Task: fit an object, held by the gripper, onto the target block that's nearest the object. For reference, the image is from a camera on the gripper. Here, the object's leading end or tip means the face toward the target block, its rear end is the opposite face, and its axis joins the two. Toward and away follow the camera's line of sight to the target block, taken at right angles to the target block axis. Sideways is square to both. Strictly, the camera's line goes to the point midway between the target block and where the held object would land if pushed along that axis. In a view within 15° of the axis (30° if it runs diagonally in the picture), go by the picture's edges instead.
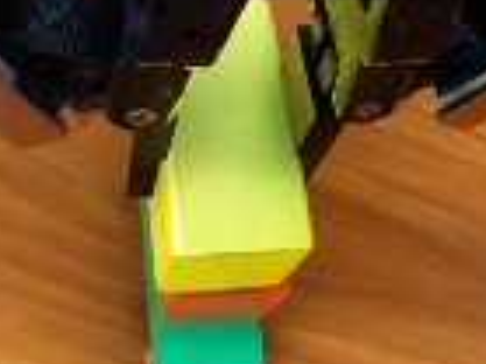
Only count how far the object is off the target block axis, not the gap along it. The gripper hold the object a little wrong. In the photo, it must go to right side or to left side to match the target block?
Right side
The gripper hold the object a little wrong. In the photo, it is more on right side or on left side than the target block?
Left side
